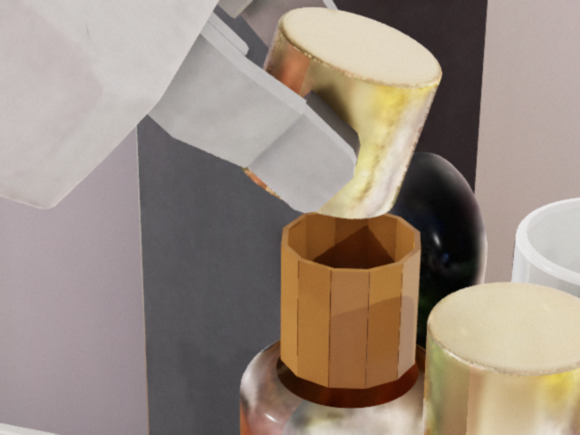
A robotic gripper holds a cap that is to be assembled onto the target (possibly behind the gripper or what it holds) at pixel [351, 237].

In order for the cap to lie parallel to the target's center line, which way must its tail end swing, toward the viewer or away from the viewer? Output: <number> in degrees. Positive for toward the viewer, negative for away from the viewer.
-1
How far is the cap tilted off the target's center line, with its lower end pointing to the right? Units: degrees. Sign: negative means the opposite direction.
-17
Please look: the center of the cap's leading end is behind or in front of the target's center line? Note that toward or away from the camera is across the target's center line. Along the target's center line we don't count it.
behind
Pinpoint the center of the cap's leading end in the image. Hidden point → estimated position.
[315, 174]
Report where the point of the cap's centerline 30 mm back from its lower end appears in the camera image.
[355, 61]
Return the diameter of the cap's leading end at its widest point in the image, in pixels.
168 px
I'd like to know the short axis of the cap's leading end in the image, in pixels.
71 px
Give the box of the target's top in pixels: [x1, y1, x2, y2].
[281, 207, 421, 270]
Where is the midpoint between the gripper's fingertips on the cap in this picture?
[354, 138]
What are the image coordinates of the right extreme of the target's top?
[422, 239]
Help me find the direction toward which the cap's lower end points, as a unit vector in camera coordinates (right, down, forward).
[-0.29, 0.84, 0.45]
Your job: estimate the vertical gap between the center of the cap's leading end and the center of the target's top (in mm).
16.2 mm
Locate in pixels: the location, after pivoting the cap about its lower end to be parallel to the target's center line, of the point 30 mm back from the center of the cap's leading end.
[317, 54]
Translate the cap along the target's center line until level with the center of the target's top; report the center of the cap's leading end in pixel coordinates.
[314, 235]
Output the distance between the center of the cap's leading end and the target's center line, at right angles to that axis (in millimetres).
8.9 mm
